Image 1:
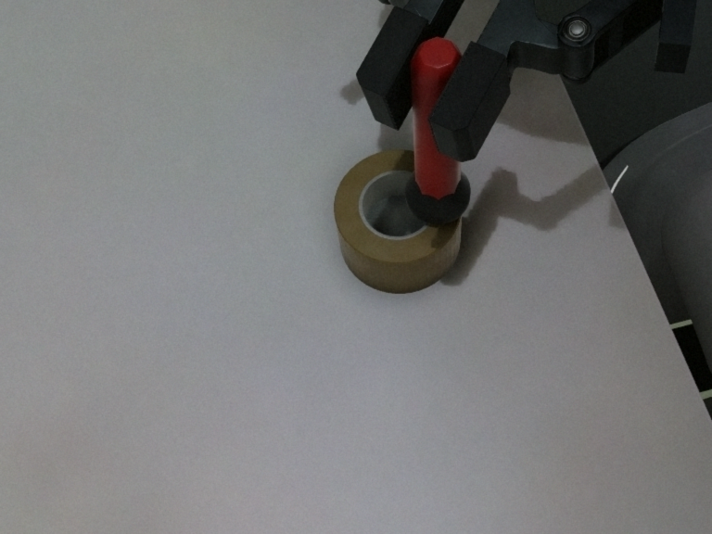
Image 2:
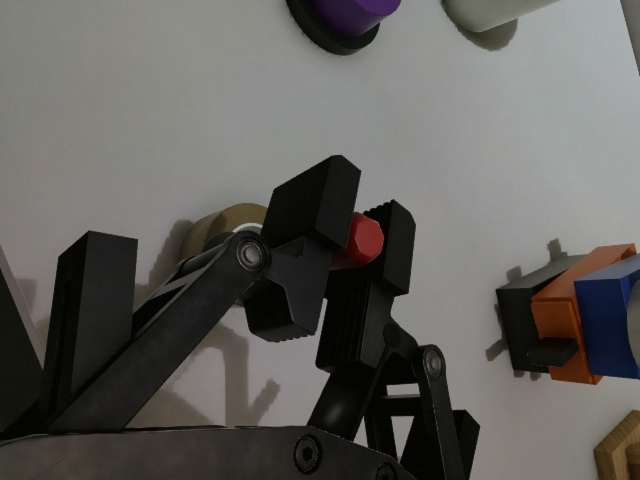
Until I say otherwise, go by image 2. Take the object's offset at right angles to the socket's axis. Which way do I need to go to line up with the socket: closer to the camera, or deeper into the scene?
Deeper into the scene.
